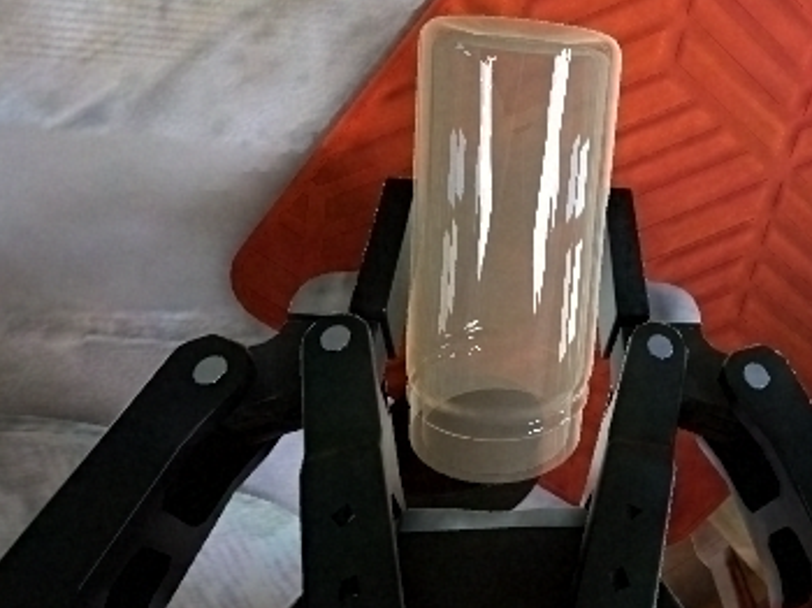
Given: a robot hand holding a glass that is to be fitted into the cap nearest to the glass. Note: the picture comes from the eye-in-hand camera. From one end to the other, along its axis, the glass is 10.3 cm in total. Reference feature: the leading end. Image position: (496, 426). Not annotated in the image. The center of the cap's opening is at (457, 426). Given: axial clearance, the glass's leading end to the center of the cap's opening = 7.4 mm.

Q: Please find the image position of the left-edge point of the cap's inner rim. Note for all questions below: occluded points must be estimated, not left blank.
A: (370, 441)
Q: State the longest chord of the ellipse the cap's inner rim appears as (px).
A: 174 px
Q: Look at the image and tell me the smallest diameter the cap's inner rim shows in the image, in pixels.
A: 112 px
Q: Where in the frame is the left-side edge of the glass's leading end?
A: (409, 431)
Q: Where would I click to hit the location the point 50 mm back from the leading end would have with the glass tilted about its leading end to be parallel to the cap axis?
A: (485, 253)
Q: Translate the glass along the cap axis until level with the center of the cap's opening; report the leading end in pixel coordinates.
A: (498, 449)
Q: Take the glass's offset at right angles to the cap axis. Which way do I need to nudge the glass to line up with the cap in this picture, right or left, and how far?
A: Left, 10.5 mm
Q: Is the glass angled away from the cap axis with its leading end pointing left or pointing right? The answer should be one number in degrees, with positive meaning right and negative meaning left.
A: -7.2
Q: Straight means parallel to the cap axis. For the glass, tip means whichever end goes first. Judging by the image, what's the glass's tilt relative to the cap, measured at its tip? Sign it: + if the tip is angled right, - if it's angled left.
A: -7.2°
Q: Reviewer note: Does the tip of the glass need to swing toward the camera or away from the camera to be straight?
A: The tip needs to swing 6.4° away from the camera.
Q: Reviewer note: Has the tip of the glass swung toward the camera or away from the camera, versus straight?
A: The tip has swung 6.4° toward the camera.
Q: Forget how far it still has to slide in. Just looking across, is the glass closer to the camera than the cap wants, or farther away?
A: closer
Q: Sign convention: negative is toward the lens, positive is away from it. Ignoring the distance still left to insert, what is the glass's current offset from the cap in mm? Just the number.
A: -11.7
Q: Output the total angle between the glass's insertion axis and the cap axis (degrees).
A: 9.7°
